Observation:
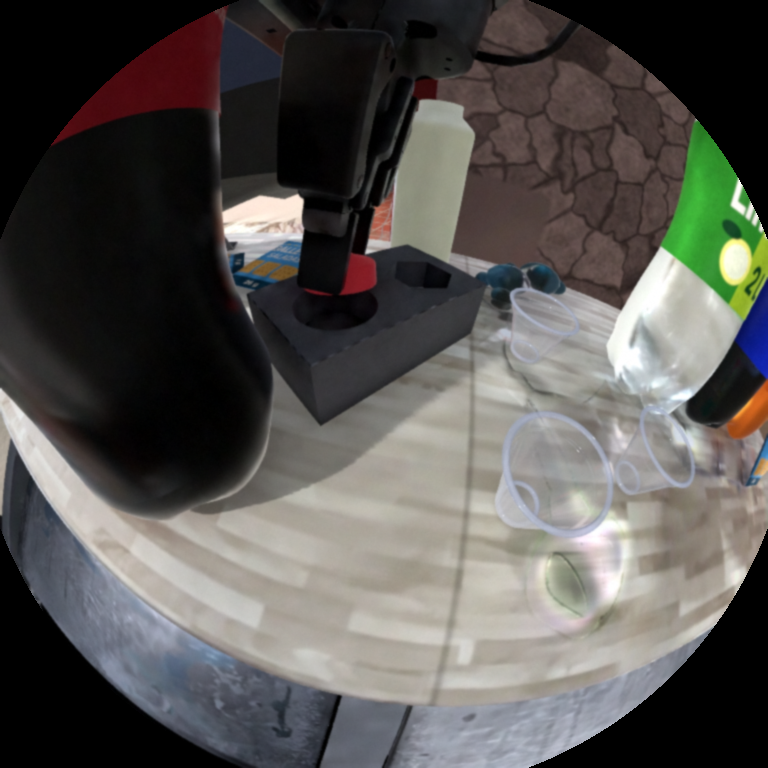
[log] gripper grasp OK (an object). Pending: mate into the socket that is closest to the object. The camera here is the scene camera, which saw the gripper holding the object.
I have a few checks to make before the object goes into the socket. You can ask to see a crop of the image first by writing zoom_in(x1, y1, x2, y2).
zoom_in(270, 230, 410, 370)
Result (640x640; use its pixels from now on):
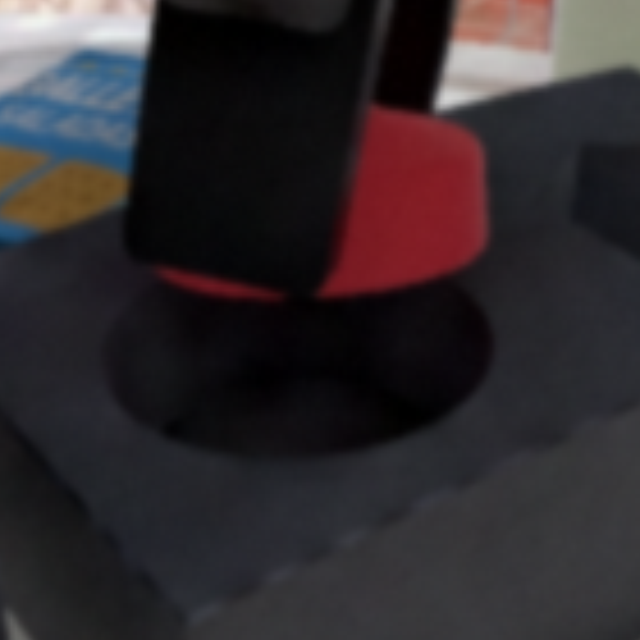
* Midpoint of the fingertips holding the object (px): (282, 208)
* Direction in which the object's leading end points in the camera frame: [-0.02, 0.79, 0.61]
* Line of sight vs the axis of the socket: 58°

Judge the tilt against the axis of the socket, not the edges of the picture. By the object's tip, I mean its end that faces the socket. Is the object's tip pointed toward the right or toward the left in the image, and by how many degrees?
Toward the right, 2°

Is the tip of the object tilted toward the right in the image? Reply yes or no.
yes
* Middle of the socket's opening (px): (297, 338)

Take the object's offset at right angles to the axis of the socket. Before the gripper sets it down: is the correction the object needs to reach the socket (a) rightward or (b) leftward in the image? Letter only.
b

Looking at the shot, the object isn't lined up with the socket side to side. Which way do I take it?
Left
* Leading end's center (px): (318, 242)
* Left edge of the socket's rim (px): (102, 349)
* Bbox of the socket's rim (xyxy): [100, 245, 494, 457]
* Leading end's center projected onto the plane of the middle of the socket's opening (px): (319, 271)

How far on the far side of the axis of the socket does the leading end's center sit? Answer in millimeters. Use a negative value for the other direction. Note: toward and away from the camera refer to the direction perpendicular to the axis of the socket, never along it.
15.0

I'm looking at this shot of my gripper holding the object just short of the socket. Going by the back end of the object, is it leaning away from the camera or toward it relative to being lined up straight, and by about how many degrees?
Away from the camera, 11°
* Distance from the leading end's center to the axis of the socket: 15.3 mm
